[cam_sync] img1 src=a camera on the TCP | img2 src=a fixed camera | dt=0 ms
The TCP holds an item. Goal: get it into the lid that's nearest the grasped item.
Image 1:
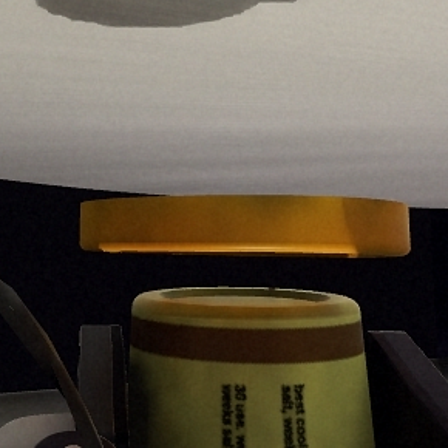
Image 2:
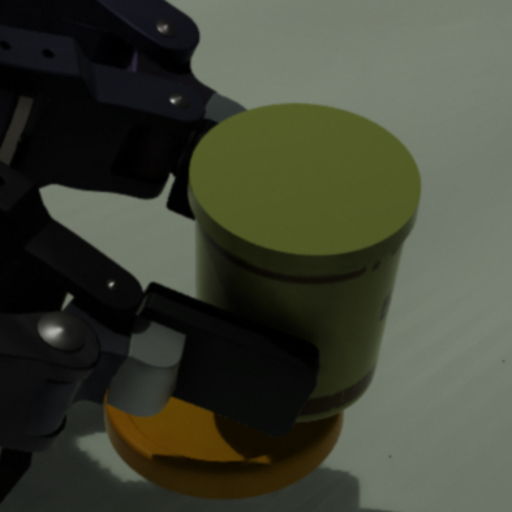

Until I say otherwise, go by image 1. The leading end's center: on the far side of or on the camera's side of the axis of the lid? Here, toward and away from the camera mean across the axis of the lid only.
Far side
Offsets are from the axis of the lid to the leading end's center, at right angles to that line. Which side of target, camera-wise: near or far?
Far.
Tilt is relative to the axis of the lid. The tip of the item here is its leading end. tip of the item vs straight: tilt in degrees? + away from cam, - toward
-4°
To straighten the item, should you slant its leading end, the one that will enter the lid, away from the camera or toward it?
away
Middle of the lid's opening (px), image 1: (239, 252)
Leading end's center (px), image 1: (242, 295)
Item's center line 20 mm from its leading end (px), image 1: (246, 417)
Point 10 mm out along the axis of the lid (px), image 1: (240, 317)
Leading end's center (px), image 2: (285, 362)
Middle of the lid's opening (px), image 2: (224, 387)
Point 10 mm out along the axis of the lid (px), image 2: (223, 353)
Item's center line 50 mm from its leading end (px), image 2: (303, 179)
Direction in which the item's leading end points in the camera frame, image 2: [-0.10, 0.73, 0.68]
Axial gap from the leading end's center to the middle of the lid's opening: 6.9 mm
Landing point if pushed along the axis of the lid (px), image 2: (285, 386)
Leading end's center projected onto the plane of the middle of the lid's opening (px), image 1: (242, 254)
